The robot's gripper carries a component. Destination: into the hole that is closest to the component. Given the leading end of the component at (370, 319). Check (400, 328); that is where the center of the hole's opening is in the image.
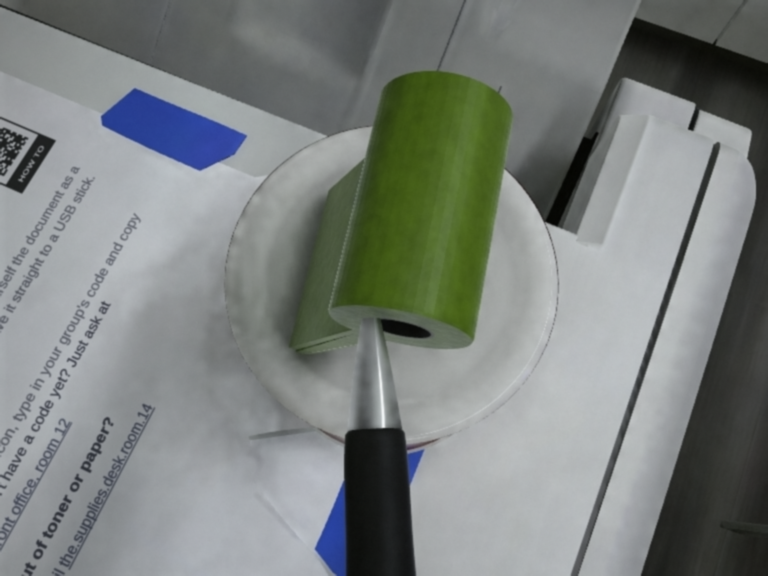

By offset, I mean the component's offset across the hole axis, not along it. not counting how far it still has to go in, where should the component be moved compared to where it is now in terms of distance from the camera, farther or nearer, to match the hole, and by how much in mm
farther, 8.9 mm
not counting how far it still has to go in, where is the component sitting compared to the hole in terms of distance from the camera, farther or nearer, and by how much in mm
nearer, 8.9 mm
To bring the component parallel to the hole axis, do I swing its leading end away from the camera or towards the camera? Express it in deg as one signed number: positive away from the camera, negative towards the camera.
0
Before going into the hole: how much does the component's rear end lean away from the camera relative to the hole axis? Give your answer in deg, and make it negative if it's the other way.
0
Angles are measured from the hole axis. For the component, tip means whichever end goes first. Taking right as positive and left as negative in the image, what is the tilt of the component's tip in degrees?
-14°
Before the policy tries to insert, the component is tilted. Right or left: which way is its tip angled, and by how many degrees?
Left, 14 degrees
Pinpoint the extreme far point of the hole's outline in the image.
(398, 335)
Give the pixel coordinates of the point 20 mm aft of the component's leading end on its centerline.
(375, 436)
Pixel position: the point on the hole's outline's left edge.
(369, 322)
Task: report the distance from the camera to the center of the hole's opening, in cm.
12.6 cm
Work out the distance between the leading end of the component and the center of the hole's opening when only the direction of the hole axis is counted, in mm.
1.5 mm
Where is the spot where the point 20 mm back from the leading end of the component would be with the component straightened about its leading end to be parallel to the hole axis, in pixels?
(345, 434)
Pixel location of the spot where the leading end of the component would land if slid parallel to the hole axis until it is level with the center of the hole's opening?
(372, 311)
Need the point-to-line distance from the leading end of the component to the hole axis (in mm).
10.5 mm
